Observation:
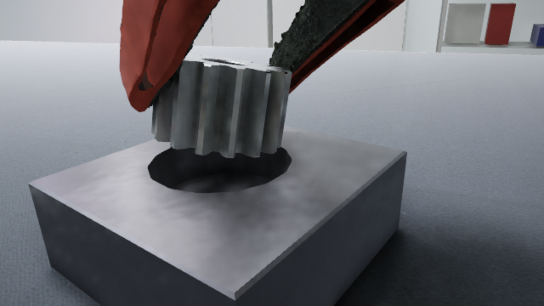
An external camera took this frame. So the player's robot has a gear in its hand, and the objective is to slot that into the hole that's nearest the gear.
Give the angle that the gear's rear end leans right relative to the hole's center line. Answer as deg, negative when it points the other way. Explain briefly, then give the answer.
Leading end at [217, 138]
20 mm back along its center line: [224, 78]
If it were straight, that would be at [213, 78]
The difference has a component of 10.7 px right
At about 3.18 px/mm, that's 10.7 / 3.18 = 3.4 mm
Its rear end leans asin(3.4 / 20) = 10° that way, so its leading end points left
Answer: 10

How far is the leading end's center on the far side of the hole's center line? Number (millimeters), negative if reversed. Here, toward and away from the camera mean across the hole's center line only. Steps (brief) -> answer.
Leading end at [217, 138], hole at [220, 160]
Gap along the axis ≈ 5.9 mm
Pushed straight in, it lands at [218, 154]
Its miss has a component of 5.5 px farther from the camera
Scale that way ≈ 1.13 px/mm
Offset = 5.5 / 1.13 = 4.9 mm
Answer: 4.9

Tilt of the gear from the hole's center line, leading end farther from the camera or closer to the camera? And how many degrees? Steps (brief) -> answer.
If it were straight, the gear would be seen about 71° from end-on
It's seen about 75° from end-on
Its rear end leans 75 - 71 = 4° farther from the camera, so its leading end points closer to the camera
Answer: closer, 4°
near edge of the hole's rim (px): [223, 192]
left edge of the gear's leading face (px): [151, 132]
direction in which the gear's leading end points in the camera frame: [-0.14, 0.95, 0.27]
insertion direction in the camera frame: [0.02, 0.93, 0.37]
